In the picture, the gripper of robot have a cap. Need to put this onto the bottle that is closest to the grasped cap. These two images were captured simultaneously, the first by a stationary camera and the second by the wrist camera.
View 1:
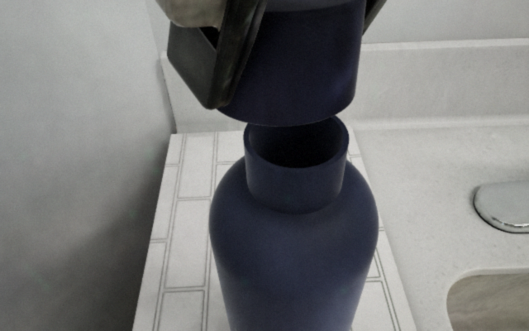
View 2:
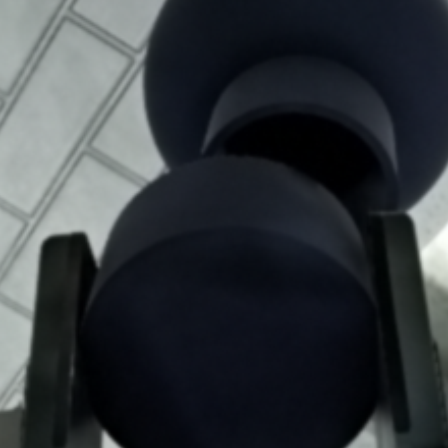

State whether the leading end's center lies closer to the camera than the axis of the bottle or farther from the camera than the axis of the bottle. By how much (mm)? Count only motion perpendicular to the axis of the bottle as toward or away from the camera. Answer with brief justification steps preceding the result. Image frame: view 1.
View 1: leading end at (280, 90), bottle at (295, 134)
View 2: leading end at (234, 278), bottle at (296, 195)
Let g be the gap along the axis, d the offset away from view 1's camera, and s the offset to the right in view 1
s ≈ -5.0 mm
In view 1 it looks 12.6 mm out along the axis: 0.76 g + 0.65 d + 0.02 s = 12.6
In view 2 it looks 14.1 mm out along the axis: 0.5 g - 0.7 d + 0.51 s = 14.1
Solving: g = 23.0 mm, d = -7.4 mm
So: 7.4 mm closer
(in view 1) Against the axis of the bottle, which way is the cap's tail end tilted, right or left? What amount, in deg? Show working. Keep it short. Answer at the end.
Leading end at (280, 90)
20 mm back along its center line: (280, 20)
If it were straight, that would be at (280, 24)
The difference has a component of 0.6 px left
At about 3.87 px/mm, that's 0.6 / 3.87 = 0.2 mm
Its tail end leans asin(0.2 / 20) = 1° that way, so its leading end points right
So: 1° left
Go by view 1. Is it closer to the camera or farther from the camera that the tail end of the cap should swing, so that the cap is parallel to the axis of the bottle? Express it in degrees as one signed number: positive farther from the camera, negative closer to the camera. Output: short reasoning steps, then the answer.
If it were straight, the cap would be seen about 56° from end-on
It's seen about 65° from end-on
Its tail end leans 65 - 56 = 9° farther from the camera, so its leading end points closer to the camera
So: -9
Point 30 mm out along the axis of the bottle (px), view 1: (298, 56)
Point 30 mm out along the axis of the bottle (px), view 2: (286, 294)
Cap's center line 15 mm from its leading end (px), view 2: (233, 326)
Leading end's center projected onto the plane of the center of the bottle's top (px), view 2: (247, 205)
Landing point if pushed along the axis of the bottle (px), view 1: (280, 148)
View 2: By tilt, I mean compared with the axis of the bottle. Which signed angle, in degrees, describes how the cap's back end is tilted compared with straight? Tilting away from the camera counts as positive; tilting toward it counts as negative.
-8°
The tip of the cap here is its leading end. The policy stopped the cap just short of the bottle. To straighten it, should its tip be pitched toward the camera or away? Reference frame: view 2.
Its tip should be pitched toward the camera.
